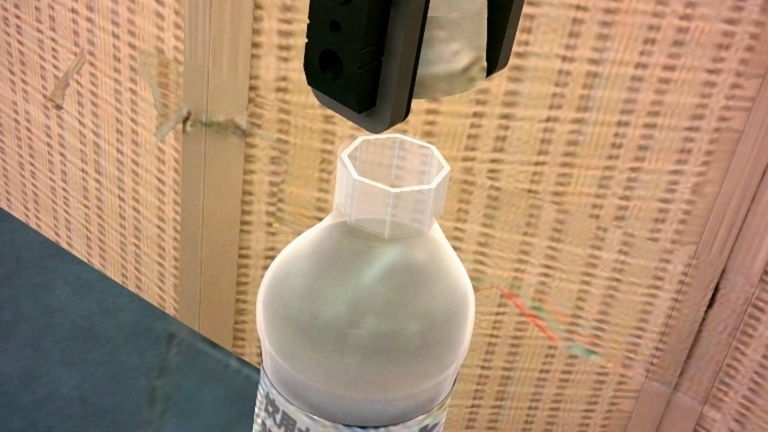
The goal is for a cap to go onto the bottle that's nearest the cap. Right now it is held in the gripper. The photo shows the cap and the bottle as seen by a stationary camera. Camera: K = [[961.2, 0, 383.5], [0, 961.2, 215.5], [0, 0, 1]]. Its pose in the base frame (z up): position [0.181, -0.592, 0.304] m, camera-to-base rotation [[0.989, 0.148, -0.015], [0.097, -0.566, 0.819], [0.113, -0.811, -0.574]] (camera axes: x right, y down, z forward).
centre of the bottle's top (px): (395, 161)
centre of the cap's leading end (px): (414, 71)
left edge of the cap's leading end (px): (342, 69)
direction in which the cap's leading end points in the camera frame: [0.00, 0.87, 0.49]
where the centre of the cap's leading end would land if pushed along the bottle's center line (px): (400, 166)

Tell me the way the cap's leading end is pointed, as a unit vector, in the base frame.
[0.13, -0.09, -0.99]

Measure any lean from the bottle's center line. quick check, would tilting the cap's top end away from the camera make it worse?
yes

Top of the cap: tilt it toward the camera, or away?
Toward

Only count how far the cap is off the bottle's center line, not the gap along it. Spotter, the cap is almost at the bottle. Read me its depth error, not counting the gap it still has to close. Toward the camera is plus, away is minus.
+2.0 mm

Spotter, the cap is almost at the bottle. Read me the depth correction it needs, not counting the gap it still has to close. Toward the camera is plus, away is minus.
-2.0 mm

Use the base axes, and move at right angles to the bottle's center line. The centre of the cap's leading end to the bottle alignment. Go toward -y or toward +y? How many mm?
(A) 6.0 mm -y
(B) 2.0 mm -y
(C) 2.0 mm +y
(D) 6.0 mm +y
C

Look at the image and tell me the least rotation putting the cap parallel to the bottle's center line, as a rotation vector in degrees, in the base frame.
[5, 7, 0]

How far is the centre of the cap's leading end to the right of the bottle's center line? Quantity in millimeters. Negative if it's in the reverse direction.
1.2

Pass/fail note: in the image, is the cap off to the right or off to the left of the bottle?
Off to the right

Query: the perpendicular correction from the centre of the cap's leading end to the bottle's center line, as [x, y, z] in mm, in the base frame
[-1.3, 2.0, 0.0]

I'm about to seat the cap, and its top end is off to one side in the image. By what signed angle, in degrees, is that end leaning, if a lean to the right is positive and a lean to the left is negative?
-7.2°

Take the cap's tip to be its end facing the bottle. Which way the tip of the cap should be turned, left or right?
It should be turned to the left.
